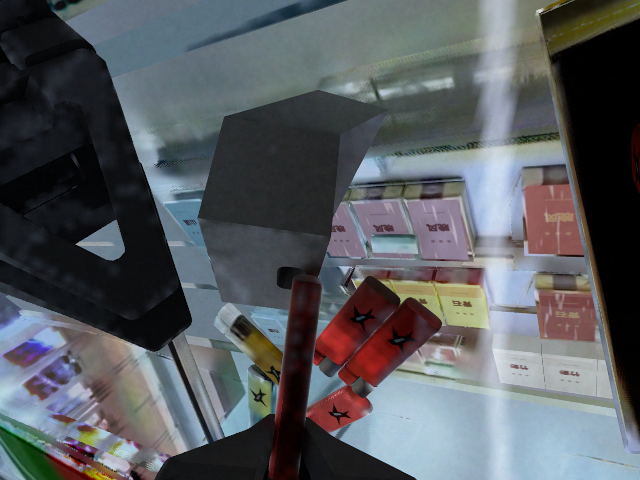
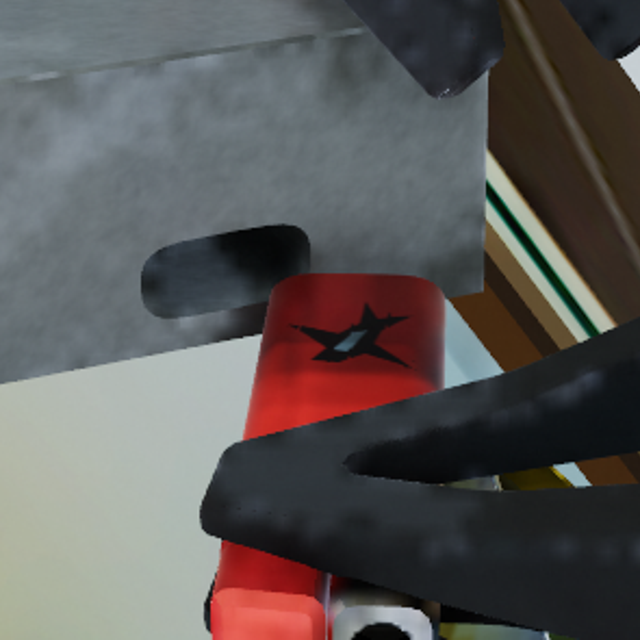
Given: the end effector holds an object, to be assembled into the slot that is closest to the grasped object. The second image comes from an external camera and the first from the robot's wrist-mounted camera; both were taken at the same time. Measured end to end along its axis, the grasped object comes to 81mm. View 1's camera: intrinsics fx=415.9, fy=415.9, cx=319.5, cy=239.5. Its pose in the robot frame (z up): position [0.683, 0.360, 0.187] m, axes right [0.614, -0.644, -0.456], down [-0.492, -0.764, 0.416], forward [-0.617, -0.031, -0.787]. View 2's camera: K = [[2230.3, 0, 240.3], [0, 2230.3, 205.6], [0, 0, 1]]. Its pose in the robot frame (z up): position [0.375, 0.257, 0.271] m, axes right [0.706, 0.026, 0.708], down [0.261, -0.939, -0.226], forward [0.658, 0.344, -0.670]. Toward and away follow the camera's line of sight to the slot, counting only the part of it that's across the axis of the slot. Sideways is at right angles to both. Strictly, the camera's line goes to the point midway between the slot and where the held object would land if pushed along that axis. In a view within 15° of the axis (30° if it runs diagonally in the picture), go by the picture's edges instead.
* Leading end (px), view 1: (307, 277)
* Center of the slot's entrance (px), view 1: (290, 279)
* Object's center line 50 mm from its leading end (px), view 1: (289, 419)
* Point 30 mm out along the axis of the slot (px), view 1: (280, 357)
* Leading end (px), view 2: (357, 303)
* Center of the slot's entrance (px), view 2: (227, 271)
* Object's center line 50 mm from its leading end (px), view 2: (338, 490)
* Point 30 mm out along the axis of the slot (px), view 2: (320, 361)
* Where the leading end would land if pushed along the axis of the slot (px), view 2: (342, 289)
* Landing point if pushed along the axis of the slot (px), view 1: (309, 264)
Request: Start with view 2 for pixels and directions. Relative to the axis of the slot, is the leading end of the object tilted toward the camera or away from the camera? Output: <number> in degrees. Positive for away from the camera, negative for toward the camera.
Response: 19
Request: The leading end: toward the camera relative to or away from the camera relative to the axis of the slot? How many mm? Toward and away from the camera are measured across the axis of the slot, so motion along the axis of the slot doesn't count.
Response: Away, 15 mm
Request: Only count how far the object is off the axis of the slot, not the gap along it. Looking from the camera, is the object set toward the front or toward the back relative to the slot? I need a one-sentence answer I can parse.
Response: It is set toward the back.
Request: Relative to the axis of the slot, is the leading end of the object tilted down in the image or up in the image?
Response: Up
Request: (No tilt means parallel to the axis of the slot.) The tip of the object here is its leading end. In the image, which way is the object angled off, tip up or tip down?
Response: Tip up
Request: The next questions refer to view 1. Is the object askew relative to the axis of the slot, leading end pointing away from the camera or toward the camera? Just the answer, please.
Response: Toward
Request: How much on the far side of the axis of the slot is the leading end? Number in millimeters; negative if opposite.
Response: -16
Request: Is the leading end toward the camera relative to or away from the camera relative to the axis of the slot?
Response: Toward
